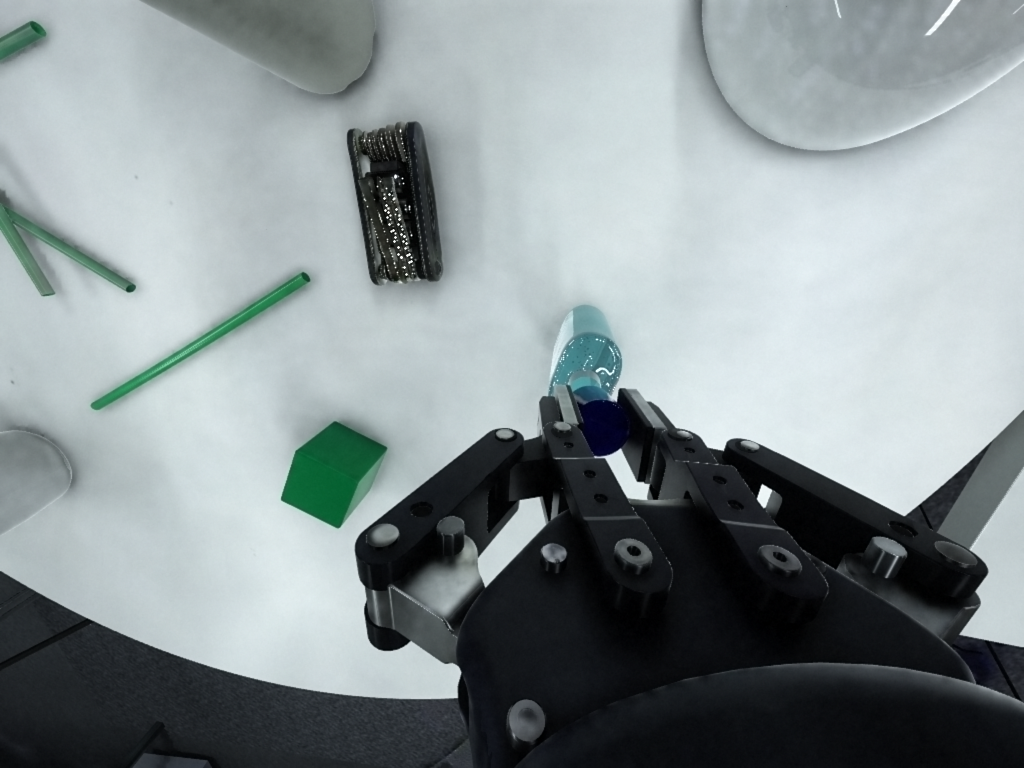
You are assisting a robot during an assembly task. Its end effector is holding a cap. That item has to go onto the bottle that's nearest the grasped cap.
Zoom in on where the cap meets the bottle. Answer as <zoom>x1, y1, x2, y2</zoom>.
<zoom>540, 320, 680, 460</zoom>
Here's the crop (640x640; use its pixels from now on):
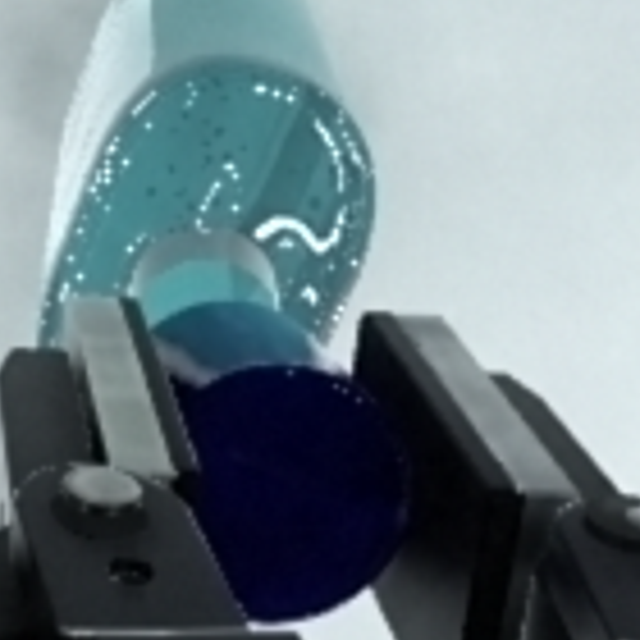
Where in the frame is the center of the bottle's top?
[201, 295]
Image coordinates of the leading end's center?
[223, 409]
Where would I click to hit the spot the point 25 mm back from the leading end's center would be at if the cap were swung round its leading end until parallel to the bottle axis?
[235, 527]
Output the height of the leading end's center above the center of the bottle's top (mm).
15.5 mm
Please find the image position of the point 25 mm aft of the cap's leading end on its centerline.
[272, 492]
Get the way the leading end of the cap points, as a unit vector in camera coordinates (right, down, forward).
[0.03, -0.22, 0.98]
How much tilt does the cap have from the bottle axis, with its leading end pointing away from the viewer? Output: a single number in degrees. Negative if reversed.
6.8
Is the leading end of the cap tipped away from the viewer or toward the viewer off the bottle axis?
away
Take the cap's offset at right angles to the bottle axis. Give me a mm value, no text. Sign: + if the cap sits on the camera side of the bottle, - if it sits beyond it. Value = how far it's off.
-6.3
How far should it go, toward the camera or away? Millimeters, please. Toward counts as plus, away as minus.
+6.3 mm
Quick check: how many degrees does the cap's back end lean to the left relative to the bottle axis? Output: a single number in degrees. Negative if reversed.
-7.7
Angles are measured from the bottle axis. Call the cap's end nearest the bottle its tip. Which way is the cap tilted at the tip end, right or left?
Left
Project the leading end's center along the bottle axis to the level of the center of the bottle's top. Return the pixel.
[217, 350]
